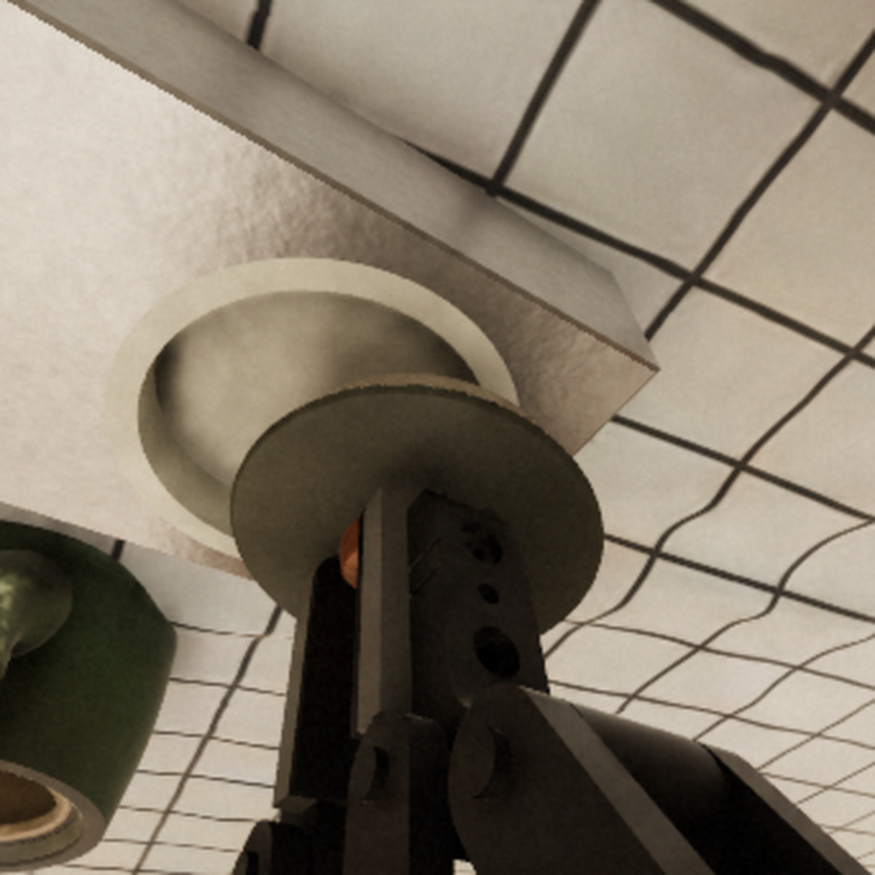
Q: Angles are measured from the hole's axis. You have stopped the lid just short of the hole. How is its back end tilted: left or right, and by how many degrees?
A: Left, 9°

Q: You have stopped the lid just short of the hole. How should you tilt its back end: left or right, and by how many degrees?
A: Right, 9°

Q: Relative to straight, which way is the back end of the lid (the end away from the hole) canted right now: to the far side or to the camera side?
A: Camera side

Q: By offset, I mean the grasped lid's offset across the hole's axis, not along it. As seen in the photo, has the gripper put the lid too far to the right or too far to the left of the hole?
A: It has put it too far to the right.

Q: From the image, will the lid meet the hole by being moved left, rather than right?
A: Yes

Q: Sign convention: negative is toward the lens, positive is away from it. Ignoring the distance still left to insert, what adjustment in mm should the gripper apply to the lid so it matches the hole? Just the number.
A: -4.4

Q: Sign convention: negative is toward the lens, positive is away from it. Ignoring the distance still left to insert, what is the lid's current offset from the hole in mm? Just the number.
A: 4.4
